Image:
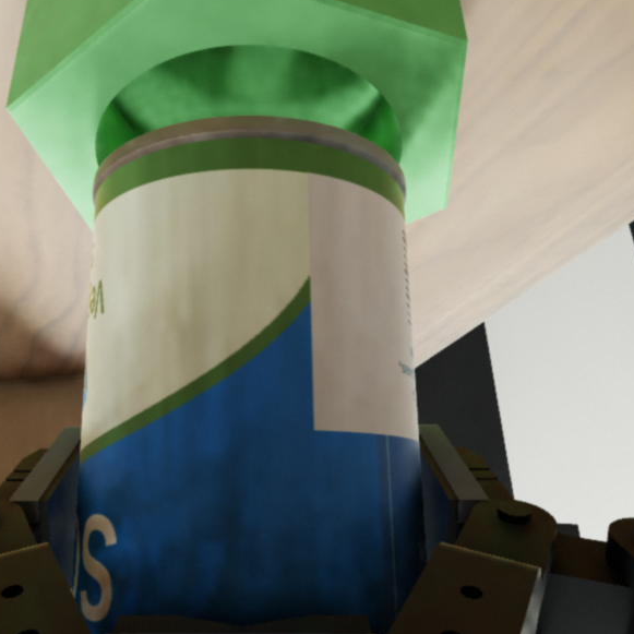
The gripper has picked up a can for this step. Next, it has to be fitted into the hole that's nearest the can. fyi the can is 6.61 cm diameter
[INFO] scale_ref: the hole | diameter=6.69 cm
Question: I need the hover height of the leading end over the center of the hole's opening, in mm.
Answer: 9.0 mm
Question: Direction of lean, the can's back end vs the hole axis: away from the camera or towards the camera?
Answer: Away
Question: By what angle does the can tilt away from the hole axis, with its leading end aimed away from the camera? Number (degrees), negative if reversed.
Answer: -11.0
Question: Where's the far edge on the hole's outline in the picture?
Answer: [249, 245]
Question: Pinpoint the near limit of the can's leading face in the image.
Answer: [248, 114]
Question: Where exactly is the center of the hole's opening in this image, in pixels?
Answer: [248, 165]
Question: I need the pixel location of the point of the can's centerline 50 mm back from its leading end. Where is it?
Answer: [249, 430]
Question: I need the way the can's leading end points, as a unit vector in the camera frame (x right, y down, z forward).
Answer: [0.00, -0.97, 0.25]
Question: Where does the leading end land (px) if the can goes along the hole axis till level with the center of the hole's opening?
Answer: [249, 164]
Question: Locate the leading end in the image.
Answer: [249, 198]
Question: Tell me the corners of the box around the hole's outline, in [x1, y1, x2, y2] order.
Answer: [95, 45, 402, 245]
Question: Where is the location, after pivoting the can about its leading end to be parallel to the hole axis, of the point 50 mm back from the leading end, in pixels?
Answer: [250, 420]
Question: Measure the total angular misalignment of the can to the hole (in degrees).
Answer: 11.0 deg
